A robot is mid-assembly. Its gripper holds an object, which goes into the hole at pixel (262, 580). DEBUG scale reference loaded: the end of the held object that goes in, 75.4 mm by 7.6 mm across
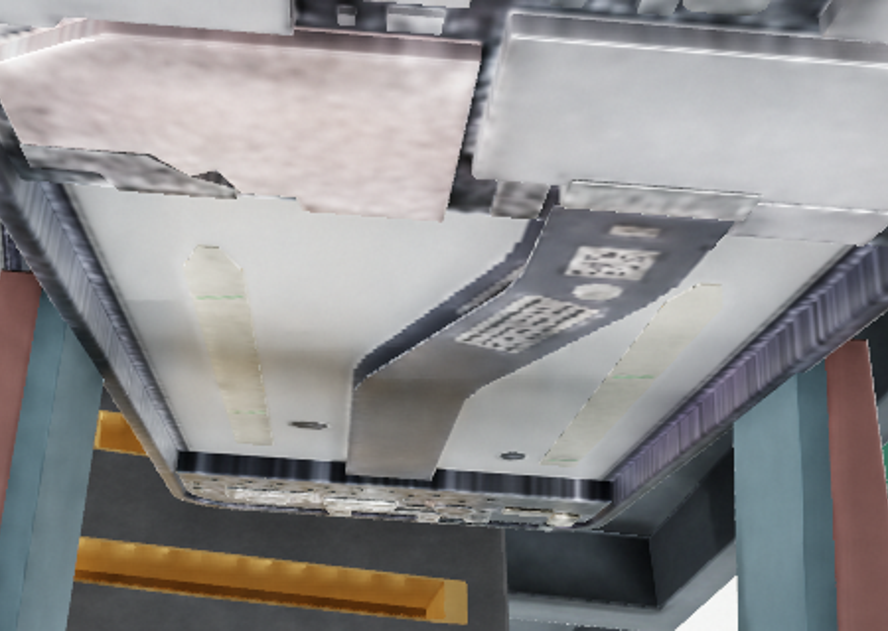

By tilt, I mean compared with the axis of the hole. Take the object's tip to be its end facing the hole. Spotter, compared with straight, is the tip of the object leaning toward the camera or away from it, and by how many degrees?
Away from the camera, 18°
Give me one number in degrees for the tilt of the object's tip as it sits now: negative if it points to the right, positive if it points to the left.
-4°
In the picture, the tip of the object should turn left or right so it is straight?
left
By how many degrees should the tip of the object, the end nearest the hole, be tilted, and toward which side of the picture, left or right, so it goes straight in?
4° to the left
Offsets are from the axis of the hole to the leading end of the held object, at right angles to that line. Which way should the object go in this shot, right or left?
It should go left.
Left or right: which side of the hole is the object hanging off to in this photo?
right
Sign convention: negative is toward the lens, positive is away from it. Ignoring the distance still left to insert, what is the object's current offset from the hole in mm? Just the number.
7.8
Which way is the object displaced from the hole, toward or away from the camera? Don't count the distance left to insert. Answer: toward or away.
away
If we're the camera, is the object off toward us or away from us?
away from us
